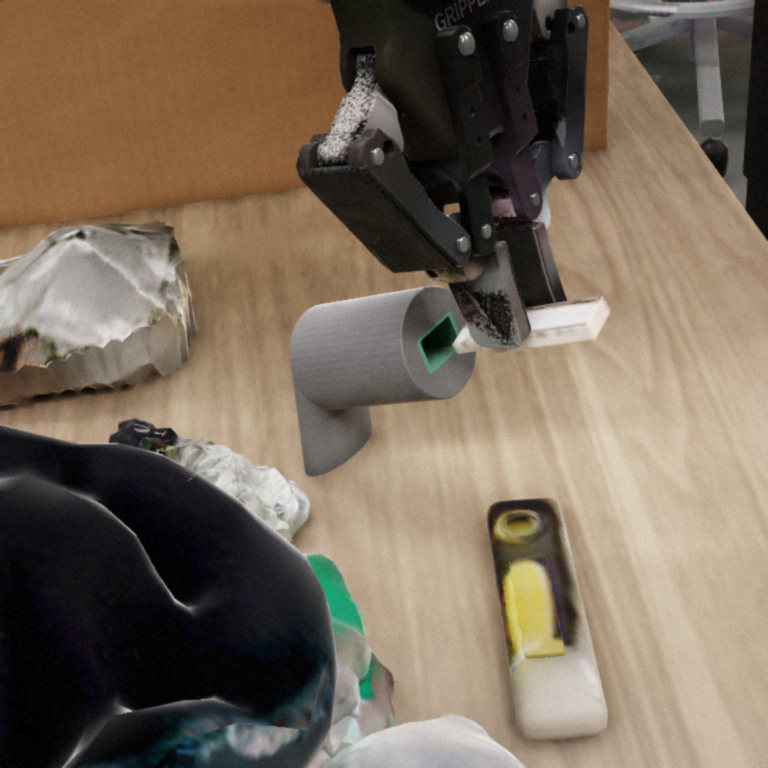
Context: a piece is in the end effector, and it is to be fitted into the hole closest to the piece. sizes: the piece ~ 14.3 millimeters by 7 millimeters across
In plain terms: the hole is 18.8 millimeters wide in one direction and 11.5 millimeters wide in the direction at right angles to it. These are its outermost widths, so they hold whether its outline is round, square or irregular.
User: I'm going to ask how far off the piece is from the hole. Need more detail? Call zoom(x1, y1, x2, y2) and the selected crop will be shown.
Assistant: zoom(400, 240, 610, 450)
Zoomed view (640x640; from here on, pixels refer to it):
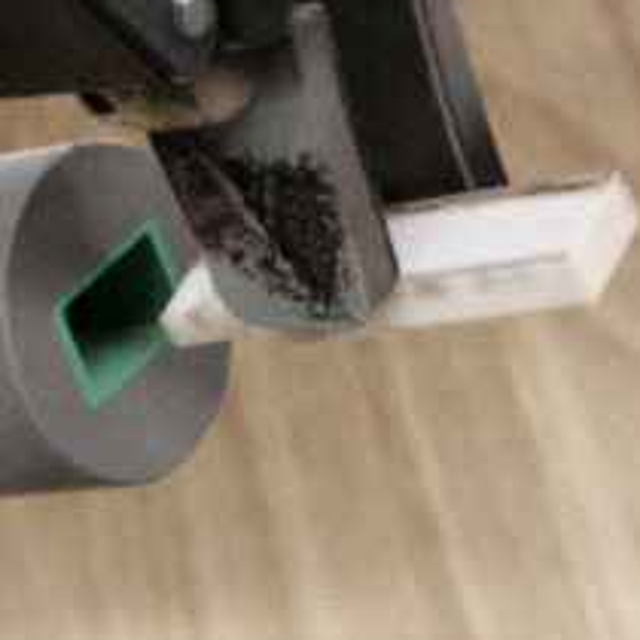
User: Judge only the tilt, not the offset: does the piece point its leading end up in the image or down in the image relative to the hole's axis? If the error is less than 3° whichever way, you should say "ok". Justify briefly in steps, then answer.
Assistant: Leading end at [187, 301]
50 mm back along its center line: [543, 249]
If it were straight, that would be at [542, 254]
The difference has a component of 5.3 px up in the image
At about 9.33 px/mm, that's 5.3 / 9.33 = 0.6 mm
Its tail end leans asin(0.6 / 50) = 1° that way, so its leading end points down in the image
=> ok
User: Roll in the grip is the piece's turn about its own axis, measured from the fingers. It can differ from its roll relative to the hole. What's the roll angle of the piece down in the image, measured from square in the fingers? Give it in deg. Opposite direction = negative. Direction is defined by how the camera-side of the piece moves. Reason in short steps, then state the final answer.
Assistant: Across its leading end, its midline runs from [177, 286] to [197, 315]
Square in the fingers, that would run from [179, 284] to [195, 318]
So it's rolled about 12° down in the image
=> 12
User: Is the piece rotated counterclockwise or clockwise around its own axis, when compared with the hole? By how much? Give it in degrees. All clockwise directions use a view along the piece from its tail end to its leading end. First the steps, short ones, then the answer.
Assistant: Across its leading end, its midline runs from [177, 286] to [197, 315]
Matched to the hole, that would run from [180, 283] to [194, 318]
So it's rolled about 15° counterclockwise
=> counterclockwise, 15°
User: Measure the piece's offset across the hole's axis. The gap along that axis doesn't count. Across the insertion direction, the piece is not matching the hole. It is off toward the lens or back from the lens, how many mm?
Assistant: Back from the lens, 2.9 mm.
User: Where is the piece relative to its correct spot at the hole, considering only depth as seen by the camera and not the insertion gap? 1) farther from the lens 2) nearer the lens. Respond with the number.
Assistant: 1
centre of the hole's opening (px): [122, 311]
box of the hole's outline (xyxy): [58, 231, 183, 393]
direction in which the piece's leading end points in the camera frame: [-0.73, 0.09, 0.68]
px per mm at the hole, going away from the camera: 5.6
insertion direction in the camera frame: [-0.72, 0.08, 0.69]
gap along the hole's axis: 7.5 mm
